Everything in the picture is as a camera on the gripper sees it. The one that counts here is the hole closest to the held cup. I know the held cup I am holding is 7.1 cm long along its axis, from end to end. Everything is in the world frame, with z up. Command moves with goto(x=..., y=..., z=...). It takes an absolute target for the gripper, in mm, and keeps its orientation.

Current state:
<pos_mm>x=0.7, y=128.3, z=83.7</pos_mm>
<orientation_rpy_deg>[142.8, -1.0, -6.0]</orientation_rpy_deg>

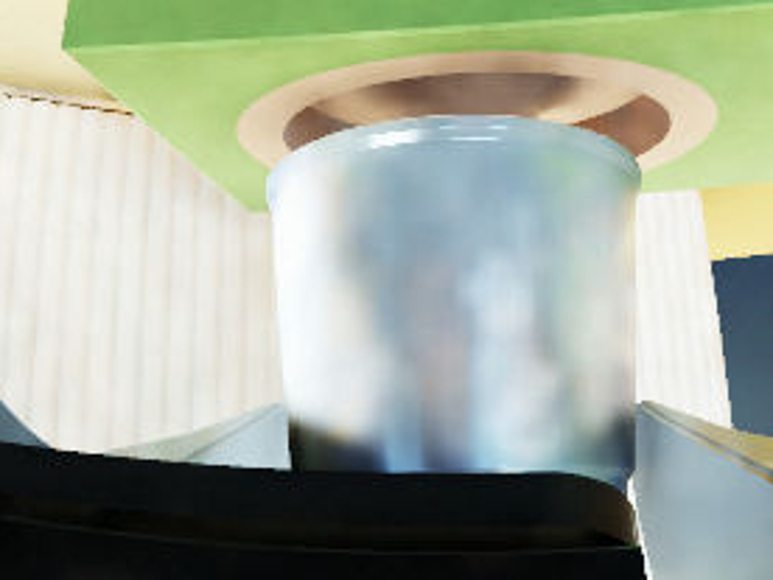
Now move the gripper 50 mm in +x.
goto(x=50.7, y=128.3, z=83.7)
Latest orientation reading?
[142.8, -1.0, -6.0]
